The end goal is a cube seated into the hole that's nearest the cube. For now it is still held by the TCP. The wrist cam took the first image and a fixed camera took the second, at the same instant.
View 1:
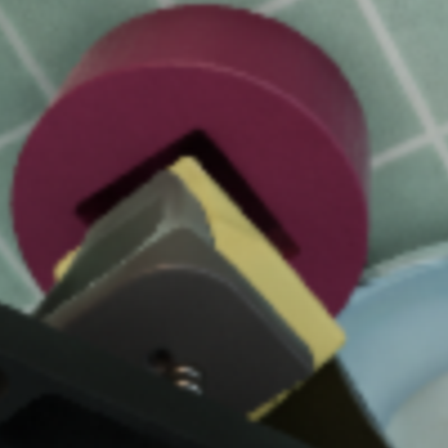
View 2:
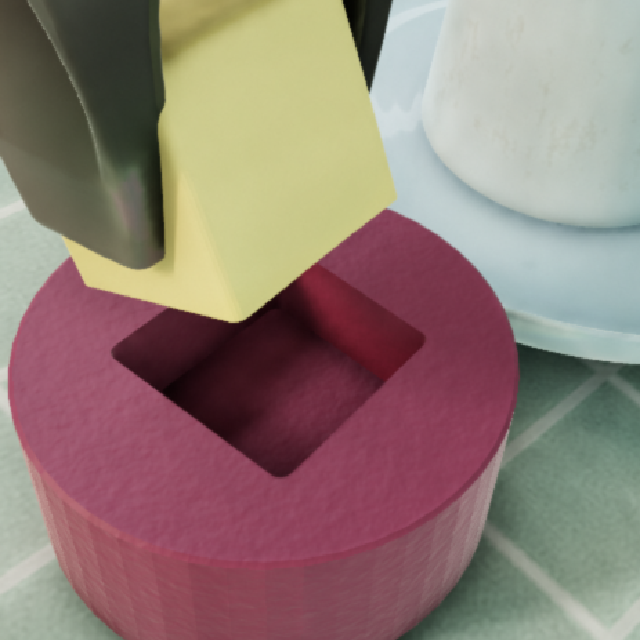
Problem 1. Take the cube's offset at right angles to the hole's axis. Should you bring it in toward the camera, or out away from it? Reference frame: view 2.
In toward the camera
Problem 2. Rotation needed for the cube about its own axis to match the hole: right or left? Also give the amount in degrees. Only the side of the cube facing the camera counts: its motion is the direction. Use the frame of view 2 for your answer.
Left, 1°
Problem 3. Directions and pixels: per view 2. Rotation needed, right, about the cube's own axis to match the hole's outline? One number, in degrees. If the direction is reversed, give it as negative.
-1
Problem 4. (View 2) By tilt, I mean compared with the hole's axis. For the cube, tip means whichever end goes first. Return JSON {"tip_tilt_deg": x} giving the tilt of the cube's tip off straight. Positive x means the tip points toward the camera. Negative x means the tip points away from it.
{"tip_tilt_deg": 18}
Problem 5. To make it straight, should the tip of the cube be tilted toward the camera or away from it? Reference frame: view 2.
The tip should be tilted 18° away from the camera.
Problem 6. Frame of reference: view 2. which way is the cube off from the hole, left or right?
left
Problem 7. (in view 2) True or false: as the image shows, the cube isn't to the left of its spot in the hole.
False
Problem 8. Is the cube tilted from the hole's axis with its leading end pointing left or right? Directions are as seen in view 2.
Right
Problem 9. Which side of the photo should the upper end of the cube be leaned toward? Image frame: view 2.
The right.
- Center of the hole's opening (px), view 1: (186, 230)
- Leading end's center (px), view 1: (176, 272)
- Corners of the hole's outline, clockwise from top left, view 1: (70, 208), (200, 124), (304, 251), (174, 324)
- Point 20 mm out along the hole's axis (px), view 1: (170, 282)
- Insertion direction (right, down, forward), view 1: [0.12, -0.47, 0.88]
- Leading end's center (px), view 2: (245, 239)
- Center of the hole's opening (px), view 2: (277, 346)
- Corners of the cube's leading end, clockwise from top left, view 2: (79, 283), (249, 174), (407, 195), (238, 324)
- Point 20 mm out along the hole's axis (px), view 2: (276, 258)
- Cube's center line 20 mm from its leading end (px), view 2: (194, 112)
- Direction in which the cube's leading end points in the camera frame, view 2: [0.20, 0.82, 0.53]
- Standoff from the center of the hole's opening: 22.7 mm
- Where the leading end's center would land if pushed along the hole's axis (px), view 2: (248, 340)
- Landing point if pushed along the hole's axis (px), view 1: (194, 214)
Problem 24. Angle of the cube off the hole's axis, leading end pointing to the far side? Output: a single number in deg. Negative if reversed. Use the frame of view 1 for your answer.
21
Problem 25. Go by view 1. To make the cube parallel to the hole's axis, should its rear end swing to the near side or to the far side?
Far side
